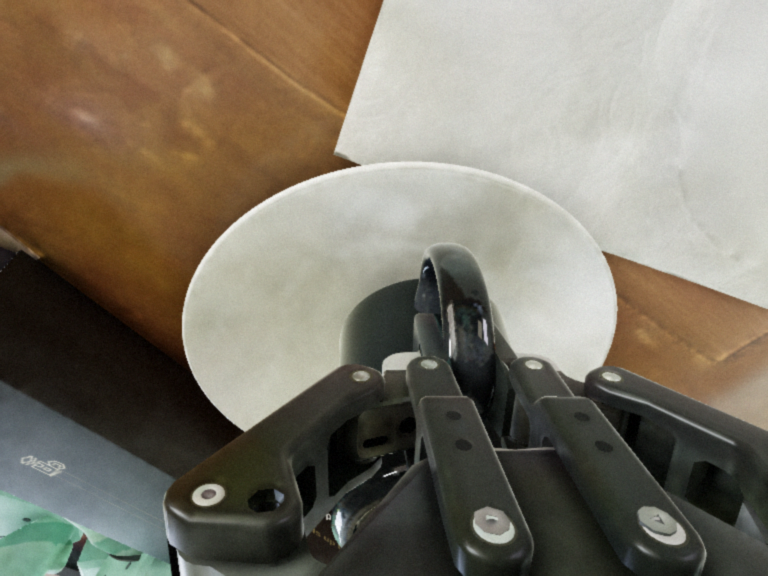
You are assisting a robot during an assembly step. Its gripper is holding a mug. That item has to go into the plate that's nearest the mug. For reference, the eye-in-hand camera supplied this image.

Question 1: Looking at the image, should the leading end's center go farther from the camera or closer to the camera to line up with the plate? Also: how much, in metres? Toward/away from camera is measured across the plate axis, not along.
0.0145 m farther
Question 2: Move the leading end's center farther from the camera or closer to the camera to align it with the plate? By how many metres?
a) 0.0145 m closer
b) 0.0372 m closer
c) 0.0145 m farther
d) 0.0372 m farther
c
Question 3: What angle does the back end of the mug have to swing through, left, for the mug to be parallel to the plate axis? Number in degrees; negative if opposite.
0
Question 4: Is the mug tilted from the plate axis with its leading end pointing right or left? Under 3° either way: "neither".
neither
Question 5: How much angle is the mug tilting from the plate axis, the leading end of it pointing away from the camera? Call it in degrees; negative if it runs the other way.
1
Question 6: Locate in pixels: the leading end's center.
(422, 341)
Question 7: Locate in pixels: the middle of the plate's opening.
(398, 360)
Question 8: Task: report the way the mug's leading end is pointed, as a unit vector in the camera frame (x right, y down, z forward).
[-0.03, -0.63, 0.78]
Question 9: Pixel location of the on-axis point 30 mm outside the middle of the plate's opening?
(402, 407)
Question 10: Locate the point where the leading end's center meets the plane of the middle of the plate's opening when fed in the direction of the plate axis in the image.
(421, 338)
